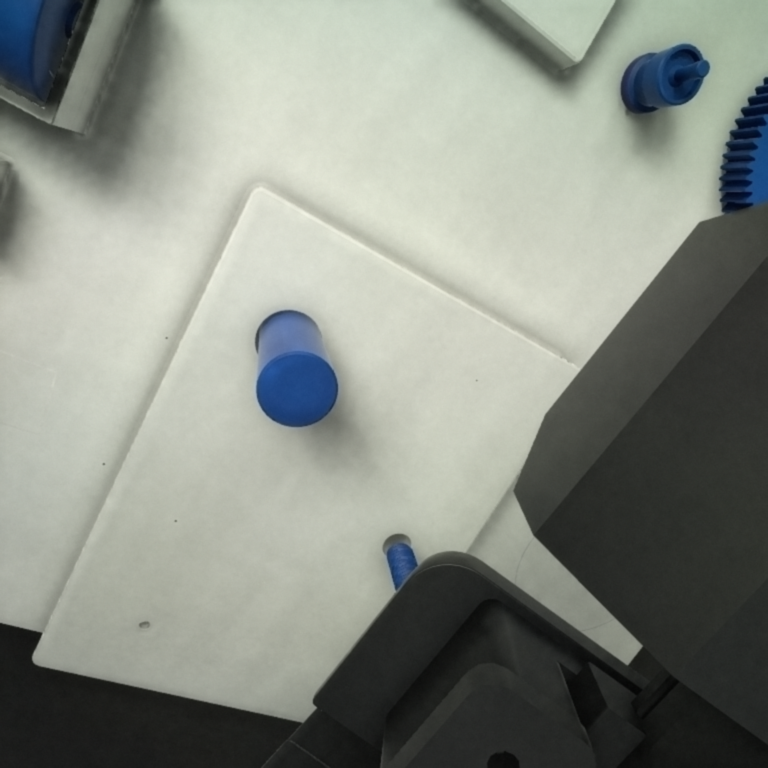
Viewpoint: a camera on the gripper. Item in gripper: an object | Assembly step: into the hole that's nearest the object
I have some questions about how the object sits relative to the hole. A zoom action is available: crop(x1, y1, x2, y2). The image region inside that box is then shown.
crop(350, 510, 450, 610)
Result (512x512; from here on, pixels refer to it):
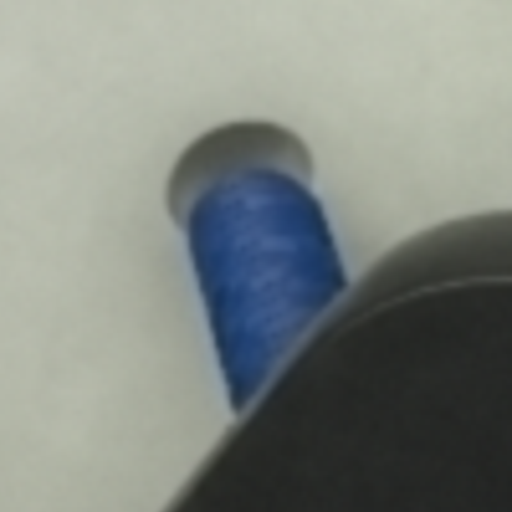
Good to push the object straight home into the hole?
Yes. It's lined up and straight, so guide it straight in.
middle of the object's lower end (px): (254, 225)
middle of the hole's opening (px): (241, 187)
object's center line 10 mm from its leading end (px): (290, 335)
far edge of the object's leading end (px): (273, 278)
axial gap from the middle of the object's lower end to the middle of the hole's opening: 3.0 mm
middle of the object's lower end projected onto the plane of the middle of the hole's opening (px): (242, 193)
